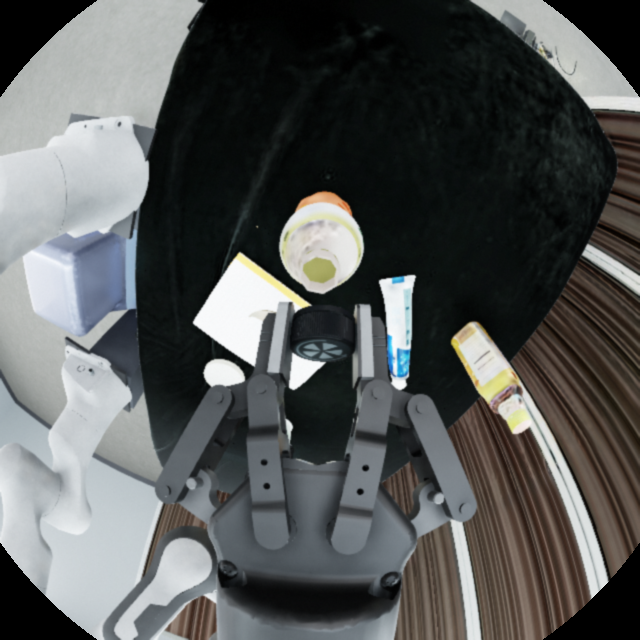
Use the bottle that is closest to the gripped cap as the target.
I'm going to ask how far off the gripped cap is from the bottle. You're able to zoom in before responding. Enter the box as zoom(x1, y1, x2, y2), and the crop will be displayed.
zoom(290, 230, 450, 390)
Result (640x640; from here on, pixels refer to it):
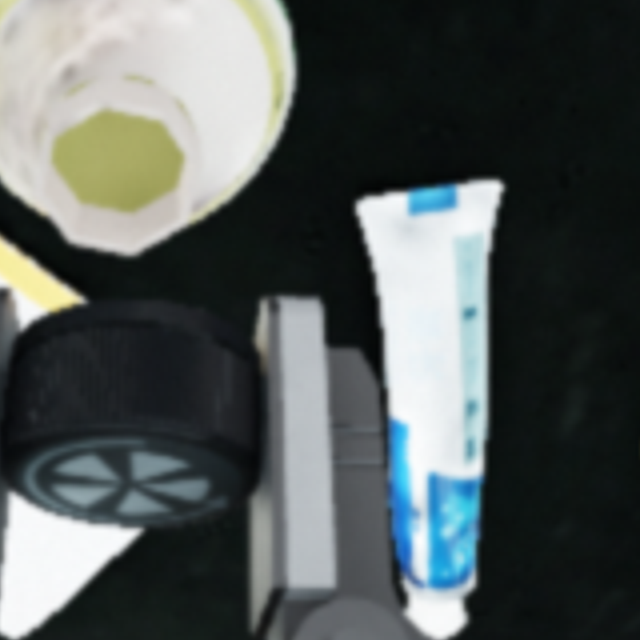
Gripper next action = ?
Swing the gripped cap's back end 28° nearer to the camera, pivoting on its leading end. Shift the gripped cap 3.6 mm to the left and 9.6 mm nearer to the camera. Then guide it straight on.
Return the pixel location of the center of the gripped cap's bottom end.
[135, 366]
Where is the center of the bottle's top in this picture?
[117, 179]
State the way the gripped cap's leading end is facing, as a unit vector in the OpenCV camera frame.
[0.05, -0.87, 0.49]
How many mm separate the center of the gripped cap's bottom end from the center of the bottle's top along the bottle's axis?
36.4 mm
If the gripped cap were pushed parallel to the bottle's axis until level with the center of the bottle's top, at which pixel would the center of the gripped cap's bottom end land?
[138, 238]
